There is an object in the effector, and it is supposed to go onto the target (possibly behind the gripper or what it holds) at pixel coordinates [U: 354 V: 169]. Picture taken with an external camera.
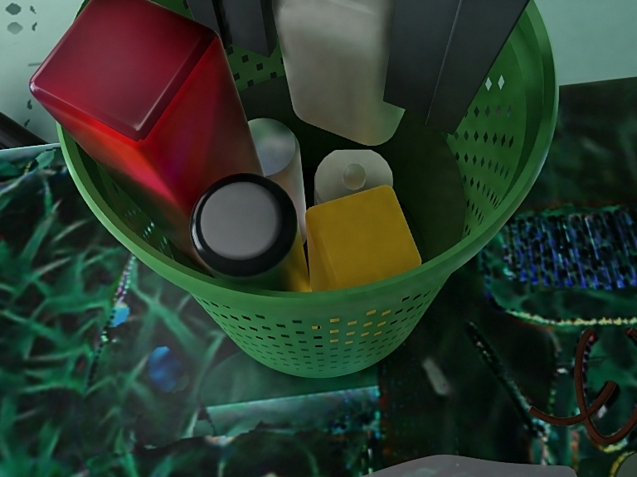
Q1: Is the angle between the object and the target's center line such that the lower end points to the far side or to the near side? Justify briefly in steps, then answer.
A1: If it were straight, the object would be seen about 34° from end-on
It's seen about 30° from end-on
Its rear end leans 34 - 30 = 4° to the near side, so its lower end points to the far side
Answer: far side
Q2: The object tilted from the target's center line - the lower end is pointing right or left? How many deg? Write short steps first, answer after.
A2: Lower end at (354, 91)
20 mm back along its center line: (354, 28)
If it were straight, that would be at (358, 21)
The difference has a component of 3.4 px left
At about 6.02 px/mm, that's 3.4 / 6.02 = 0.6 mm
Its rear end leans asin(0.6 / 20) = 2° that way, so its lower end points right
Answer: 2 degrees right
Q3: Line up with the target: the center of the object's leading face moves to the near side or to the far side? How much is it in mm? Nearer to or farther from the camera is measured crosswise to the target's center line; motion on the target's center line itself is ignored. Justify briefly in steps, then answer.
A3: Lower end at (354, 91), target at (354, 169)
Gap along the axis ≈ 36.5 mm
Pushed straight on, it lands at (349, 174)
Its miss has a component of 4.6 px to the near side
Scale that way ≈ 3.51 px/mm
Offset = 4.6 / 3.51 = 1.3 mm
Answer: 1.3 mm to the far side
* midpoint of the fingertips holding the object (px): (351, 22)
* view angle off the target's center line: 27 degrees
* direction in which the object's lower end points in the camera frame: [0.06, 0.28, 0.96]
